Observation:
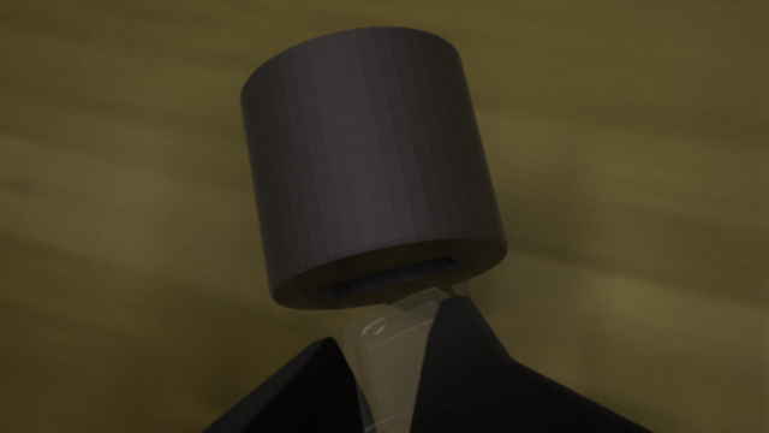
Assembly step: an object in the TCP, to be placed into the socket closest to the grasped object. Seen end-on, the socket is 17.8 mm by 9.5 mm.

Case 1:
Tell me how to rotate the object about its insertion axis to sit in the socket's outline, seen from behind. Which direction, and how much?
Clockwise, 15 degrees
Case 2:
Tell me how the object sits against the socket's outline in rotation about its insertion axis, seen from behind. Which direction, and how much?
Counterclockwise, 15 degrees
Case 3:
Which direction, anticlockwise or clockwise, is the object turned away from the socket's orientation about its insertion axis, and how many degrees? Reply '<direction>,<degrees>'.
anticlockwise,15
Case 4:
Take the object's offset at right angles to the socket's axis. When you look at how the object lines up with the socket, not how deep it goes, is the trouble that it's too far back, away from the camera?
Yes
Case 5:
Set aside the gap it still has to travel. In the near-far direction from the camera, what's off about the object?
It's too far from the camera.
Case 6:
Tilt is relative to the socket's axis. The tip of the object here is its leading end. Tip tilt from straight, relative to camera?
16° away from the camera.
